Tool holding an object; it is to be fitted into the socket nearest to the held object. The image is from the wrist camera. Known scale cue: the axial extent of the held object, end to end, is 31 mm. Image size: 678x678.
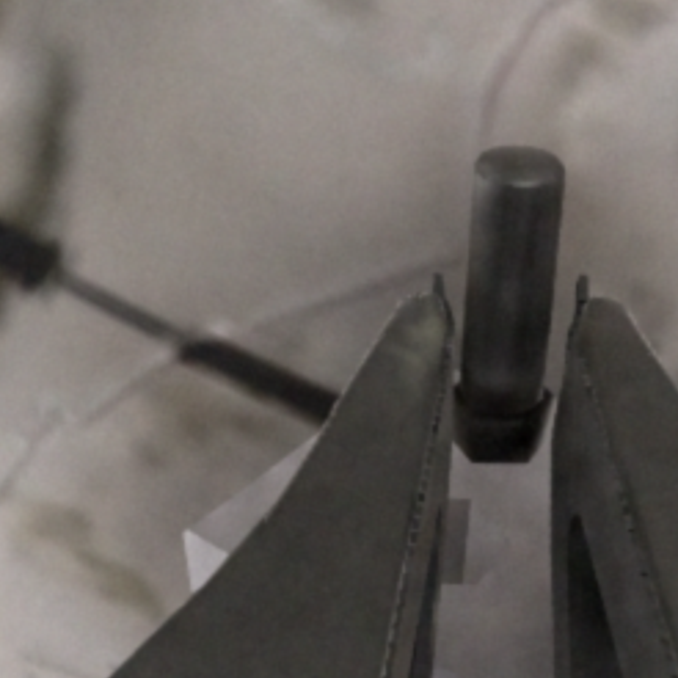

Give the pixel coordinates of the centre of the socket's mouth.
[435, 537]
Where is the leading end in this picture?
[497, 437]
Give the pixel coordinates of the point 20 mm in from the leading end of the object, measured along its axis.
[511, 274]
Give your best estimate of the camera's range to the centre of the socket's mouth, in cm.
10.7 cm
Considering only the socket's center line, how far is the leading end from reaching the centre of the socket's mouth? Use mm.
16.8 mm
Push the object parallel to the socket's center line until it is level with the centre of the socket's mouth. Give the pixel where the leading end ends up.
[483, 551]
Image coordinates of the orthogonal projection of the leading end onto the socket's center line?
[443, 424]
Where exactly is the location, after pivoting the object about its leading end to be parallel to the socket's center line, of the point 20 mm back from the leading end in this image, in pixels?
[515, 267]
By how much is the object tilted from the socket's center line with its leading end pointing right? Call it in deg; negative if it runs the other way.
1
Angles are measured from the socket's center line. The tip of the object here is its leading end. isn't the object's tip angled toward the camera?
no
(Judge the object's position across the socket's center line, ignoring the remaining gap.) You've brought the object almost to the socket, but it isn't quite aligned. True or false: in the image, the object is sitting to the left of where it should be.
False
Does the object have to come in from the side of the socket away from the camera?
No
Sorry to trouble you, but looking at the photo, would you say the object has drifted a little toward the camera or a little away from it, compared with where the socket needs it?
toward
